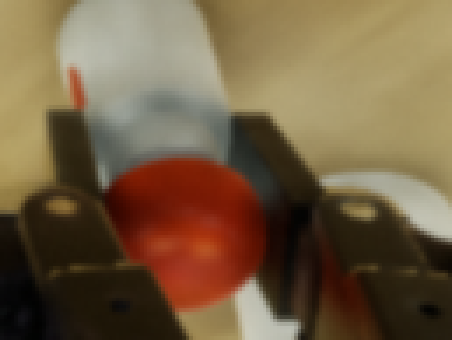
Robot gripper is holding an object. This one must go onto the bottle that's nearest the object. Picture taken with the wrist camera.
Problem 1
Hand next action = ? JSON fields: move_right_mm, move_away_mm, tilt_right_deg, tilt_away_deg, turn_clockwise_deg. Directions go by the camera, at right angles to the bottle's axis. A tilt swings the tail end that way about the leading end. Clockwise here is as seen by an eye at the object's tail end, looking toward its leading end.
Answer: {"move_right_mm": 0.3, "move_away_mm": 3.2, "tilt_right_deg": 1, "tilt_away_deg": 1, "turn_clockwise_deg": 0}

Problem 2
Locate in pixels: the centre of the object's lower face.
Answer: (173, 221)

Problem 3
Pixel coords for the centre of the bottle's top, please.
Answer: (168, 192)

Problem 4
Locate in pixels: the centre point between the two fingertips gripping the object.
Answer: (153, 155)

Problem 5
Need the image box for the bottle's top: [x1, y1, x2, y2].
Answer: [108, 146, 228, 234]

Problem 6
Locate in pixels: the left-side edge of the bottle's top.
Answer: (109, 205)

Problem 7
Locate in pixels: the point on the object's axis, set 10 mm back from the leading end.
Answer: (183, 266)

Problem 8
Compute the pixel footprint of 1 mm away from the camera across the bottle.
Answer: 4.0

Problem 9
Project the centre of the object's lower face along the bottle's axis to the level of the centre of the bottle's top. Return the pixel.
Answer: (163, 180)

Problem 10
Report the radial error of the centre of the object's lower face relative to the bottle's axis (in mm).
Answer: 3.2
